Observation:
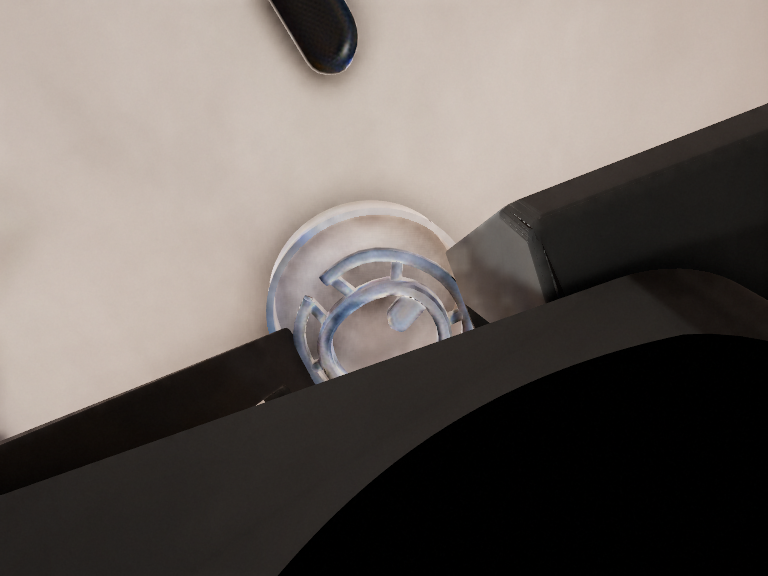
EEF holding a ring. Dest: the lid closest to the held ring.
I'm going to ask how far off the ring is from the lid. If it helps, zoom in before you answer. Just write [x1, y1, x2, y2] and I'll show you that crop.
[170, 90, 530, 450]
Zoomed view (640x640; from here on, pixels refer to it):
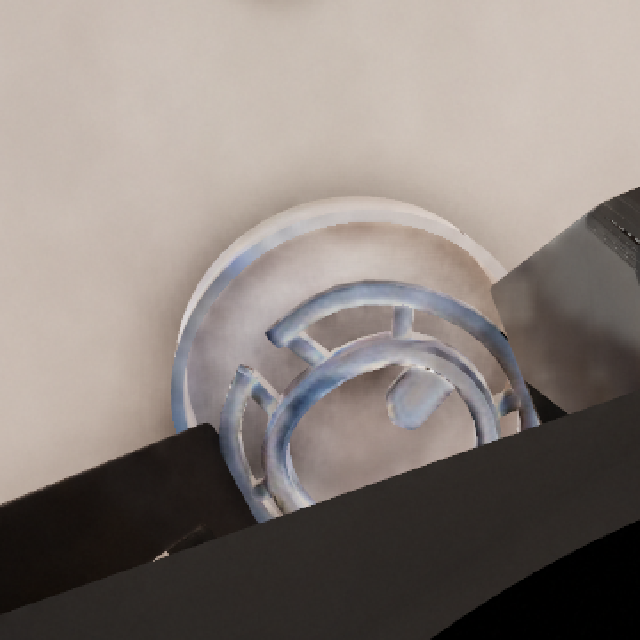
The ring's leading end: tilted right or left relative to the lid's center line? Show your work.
Leading end at (375, 436)
10 mm back along its center line: (376, 479)
If it were straight, that would be at (392, 478)
The difference has a component of 15.4 px left
At about 9.07 px/mm, that's 15.4 / 9.07 = 1.7 mm
Its rear end leans asin(1.7 / 10) = 10° that way, so its leading end points right
Answer: right
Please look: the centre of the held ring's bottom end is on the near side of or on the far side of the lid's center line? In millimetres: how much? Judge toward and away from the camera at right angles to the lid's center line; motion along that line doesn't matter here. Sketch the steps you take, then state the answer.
Leading end at (375, 436), lid at (362, 393)
Gap along the axis ≈ 7.2 mm
Pushed straight in, it lands at (365, 410)
Its miss has a component of 16.7 px to the far side
Scale that way ≈ 6.94 px/mm
Offset = 16.7 / 6.94 = 2.4 mm
Answer: far side, 2.4 mm
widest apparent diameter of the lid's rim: 350 px
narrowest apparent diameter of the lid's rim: 310 px
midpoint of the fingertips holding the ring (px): (368, 406)
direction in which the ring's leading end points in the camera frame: [-0.01, -0.39, 0.92]
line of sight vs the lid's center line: 27 degrees
